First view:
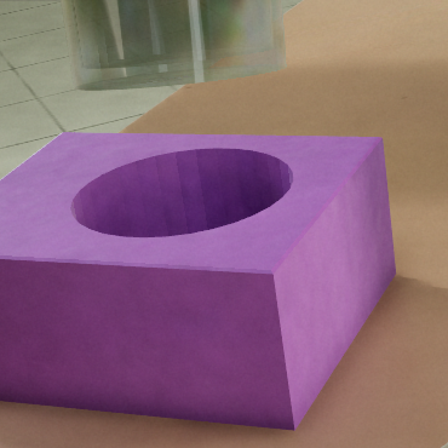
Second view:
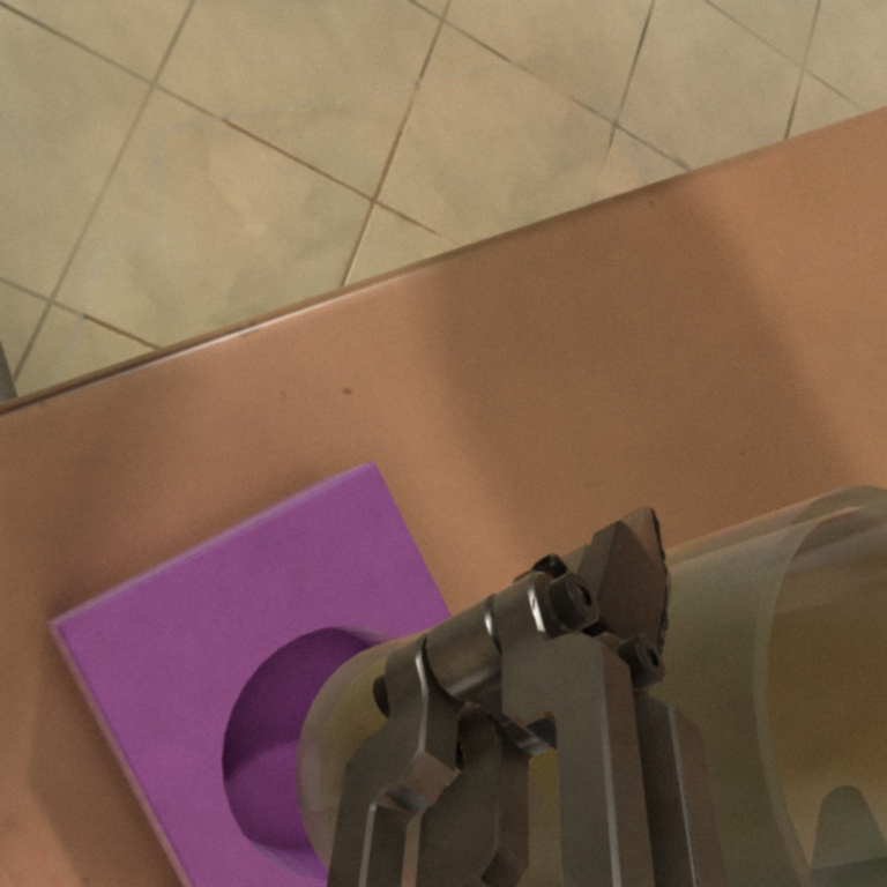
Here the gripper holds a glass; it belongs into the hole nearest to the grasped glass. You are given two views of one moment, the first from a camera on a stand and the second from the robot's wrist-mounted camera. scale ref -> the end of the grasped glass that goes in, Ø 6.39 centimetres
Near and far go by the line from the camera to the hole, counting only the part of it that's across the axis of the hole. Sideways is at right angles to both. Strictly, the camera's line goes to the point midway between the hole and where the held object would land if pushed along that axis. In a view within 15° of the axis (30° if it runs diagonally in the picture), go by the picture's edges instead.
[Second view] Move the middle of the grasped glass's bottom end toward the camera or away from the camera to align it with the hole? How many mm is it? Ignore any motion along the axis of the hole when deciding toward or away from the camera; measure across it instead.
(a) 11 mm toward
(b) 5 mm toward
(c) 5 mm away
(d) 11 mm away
b
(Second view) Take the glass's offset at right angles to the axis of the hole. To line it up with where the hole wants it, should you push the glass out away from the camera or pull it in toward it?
Pull in
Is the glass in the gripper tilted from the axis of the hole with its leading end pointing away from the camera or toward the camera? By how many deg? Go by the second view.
toward, 5.7°
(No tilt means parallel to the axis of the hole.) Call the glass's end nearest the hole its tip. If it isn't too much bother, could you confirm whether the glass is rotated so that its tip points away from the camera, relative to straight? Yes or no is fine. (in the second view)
No
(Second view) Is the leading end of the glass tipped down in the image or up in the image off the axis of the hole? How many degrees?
down, 12.4°
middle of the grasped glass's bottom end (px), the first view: x=180, y=76
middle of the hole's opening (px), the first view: x=181, y=189
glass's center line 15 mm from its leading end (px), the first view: x=175, y=24
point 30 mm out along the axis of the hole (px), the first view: x=166, y=94
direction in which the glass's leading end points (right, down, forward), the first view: [0.10, 0.98, 0.18]
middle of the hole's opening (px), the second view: x=344, y=749
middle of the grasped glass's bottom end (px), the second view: x=410, y=769
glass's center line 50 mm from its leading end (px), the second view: x=539, y=760
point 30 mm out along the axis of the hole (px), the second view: x=384, y=765
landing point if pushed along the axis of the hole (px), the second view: x=362, y=751
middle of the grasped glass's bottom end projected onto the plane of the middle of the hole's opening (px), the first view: x=197, y=184
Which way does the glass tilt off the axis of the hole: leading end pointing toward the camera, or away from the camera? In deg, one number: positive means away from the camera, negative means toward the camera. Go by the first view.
-13.3
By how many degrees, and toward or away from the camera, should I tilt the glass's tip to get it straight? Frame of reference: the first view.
13.3 degrees, away from the camera.
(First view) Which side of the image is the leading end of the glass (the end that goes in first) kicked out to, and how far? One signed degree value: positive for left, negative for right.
3.0°
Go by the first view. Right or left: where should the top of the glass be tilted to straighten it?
left
